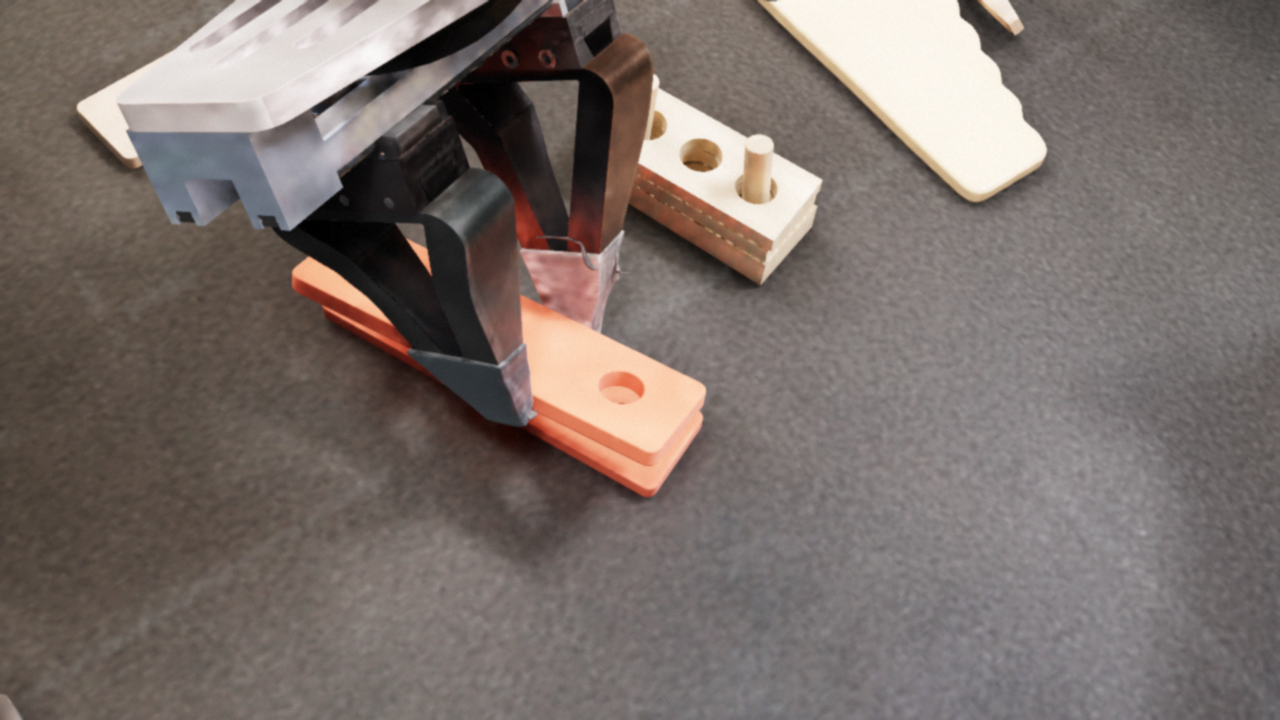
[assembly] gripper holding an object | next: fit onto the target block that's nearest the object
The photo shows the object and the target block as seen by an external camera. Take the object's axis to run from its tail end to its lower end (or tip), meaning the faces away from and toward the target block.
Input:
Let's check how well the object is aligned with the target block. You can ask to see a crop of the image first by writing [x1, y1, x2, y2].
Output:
[190, 60, 850, 720]
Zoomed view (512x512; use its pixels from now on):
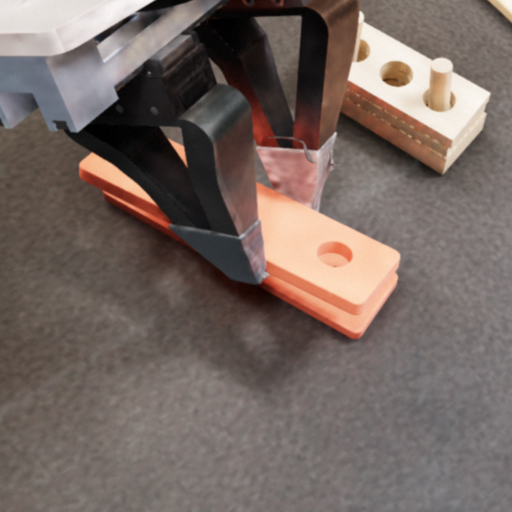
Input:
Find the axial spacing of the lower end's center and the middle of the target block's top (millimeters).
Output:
27.0 mm
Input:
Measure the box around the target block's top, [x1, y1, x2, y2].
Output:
[98, 136, 401, 337]
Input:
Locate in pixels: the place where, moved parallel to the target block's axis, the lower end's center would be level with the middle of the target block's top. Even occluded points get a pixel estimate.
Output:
(236, 263)
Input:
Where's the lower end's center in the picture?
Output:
(236, 221)
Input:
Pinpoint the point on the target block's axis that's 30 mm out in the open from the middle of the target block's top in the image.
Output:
(248, 183)
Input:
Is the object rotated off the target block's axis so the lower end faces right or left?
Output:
Left
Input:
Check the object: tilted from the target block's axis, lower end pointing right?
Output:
No
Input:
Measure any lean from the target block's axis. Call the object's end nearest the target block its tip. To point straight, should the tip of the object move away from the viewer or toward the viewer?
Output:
away
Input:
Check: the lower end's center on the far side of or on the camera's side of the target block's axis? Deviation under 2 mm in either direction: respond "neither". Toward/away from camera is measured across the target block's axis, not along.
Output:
Camera's side
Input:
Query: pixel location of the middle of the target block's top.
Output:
(248, 232)
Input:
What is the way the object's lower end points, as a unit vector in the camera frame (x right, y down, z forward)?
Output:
[-0.13, 0.72, 0.69]
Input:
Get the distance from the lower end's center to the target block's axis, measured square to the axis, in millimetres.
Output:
14.0 mm
